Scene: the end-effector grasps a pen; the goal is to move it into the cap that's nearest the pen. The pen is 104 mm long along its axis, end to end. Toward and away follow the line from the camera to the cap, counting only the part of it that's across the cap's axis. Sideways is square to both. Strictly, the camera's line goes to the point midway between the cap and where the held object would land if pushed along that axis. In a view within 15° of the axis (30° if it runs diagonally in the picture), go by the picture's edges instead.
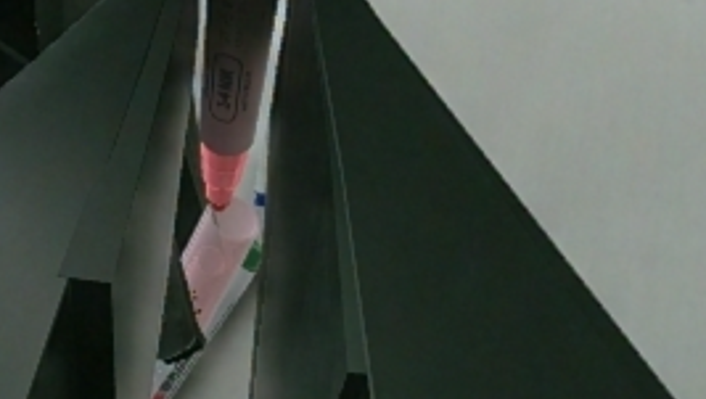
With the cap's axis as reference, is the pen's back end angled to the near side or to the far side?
near side

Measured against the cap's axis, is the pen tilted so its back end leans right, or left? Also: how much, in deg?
left, 11°
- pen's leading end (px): (217, 209)
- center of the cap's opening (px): (234, 217)
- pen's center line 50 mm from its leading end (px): (235, 48)
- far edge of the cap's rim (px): (242, 201)
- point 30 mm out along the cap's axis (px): (285, 120)

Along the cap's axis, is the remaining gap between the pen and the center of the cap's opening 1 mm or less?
yes
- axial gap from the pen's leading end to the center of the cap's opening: 0.8 mm
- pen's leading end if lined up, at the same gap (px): (235, 214)
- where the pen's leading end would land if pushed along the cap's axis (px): (216, 211)
